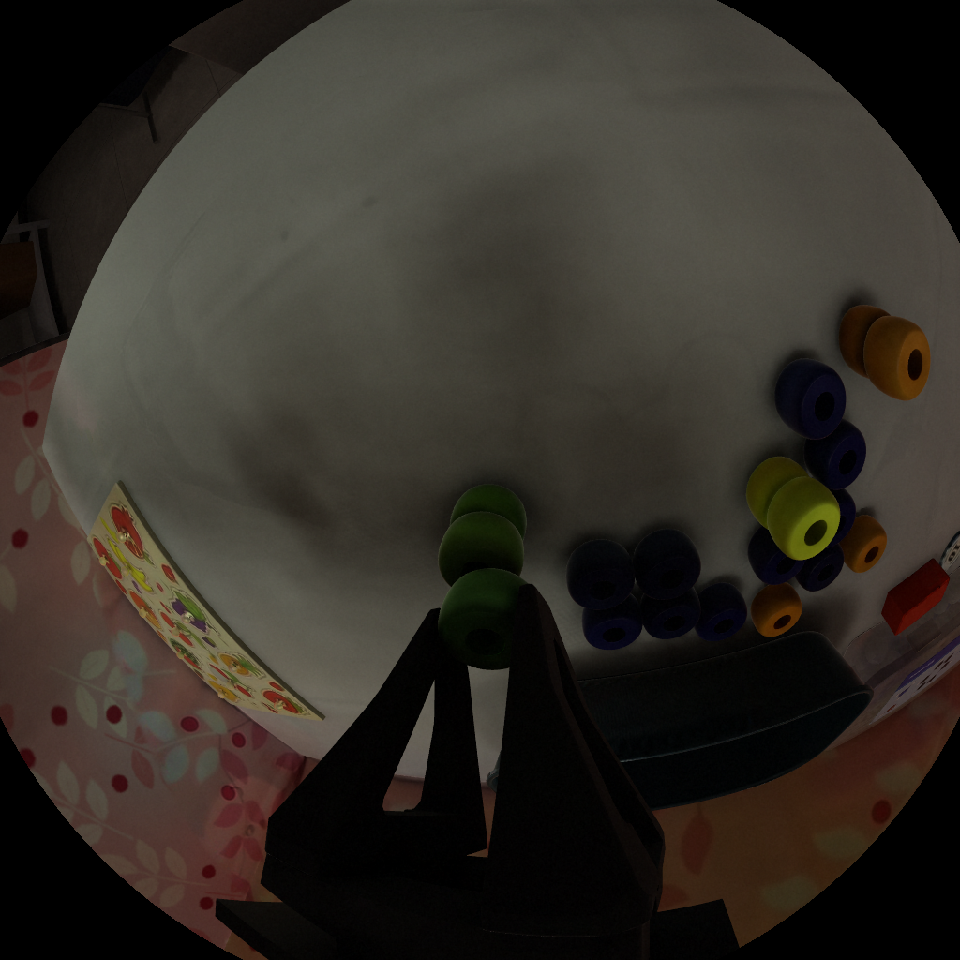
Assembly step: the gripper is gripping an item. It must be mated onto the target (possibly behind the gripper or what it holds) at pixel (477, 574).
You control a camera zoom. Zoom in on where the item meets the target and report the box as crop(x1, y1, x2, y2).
crop(410, 530, 590, 710)
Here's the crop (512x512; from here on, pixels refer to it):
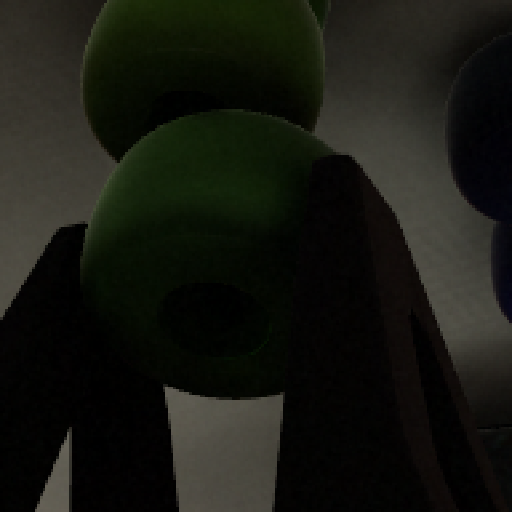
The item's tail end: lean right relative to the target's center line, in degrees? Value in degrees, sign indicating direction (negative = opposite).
-2
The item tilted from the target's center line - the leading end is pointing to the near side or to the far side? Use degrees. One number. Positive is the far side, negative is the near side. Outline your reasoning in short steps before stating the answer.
If it were straight, the item would be seen about 47° from end-on
It's seen about 40° from end-on
Its tail end leans 47 - 40 = 7° to the near side, so its leading end points to the far side
So: 7
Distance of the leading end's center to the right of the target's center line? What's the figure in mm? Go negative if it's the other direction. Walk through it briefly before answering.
Leading end at (242, 200), target at (192, 126)
Gap along the axis ≈ 8.6 mm
Pushed straight on, it lands at (251, 145)
Its miss has a component of 62.5 px right
Scale that way ≈ 8.89 px/mm
Offset = 62.5 / 8.89 = 7.0 mm
So: 7.0
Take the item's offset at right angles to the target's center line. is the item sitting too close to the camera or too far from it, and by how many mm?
too far from the camera, 1.2 mm
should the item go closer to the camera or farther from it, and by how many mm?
closer to the camera, 1.2 mm
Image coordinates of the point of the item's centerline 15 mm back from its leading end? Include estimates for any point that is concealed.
(220, 297)
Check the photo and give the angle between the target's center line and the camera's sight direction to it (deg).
44 degrees
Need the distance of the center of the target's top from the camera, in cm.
11.9 cm
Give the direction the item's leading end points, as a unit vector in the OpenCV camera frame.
[0.17, -0.36, 0.92]
